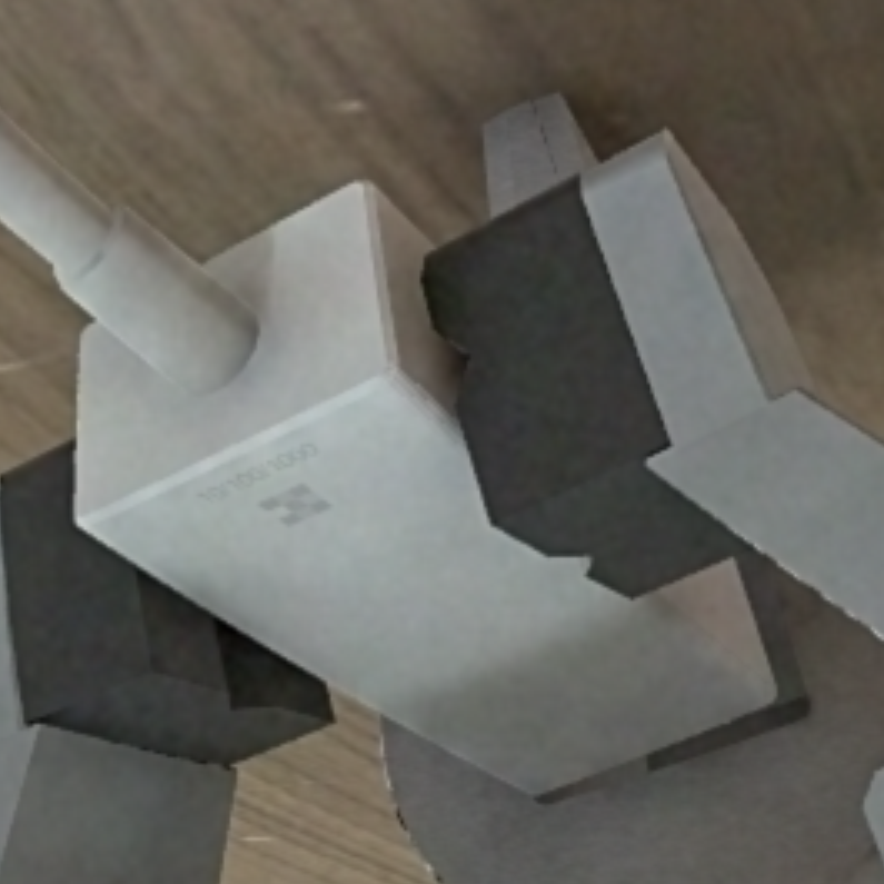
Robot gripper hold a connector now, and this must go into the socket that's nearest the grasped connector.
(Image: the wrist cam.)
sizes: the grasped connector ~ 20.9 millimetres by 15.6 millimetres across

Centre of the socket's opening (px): (648, 667)
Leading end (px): (630, 664)
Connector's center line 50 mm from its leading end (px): (203, 335)
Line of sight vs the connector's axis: 32°
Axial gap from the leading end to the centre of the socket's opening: 2 mm
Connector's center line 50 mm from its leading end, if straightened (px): (286, 282)
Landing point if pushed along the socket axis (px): (641, 675)
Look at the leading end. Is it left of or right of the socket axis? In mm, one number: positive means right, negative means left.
-1
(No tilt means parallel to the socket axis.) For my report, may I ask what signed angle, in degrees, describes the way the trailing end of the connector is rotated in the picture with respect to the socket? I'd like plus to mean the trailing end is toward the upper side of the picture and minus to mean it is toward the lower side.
-2°
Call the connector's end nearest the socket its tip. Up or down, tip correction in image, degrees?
Down 2°
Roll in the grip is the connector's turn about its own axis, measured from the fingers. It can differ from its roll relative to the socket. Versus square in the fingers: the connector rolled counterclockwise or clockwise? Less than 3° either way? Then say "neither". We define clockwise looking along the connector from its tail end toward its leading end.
neither
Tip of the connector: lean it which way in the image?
Left
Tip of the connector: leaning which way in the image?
Right
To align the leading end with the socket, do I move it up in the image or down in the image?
Up
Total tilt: 6°
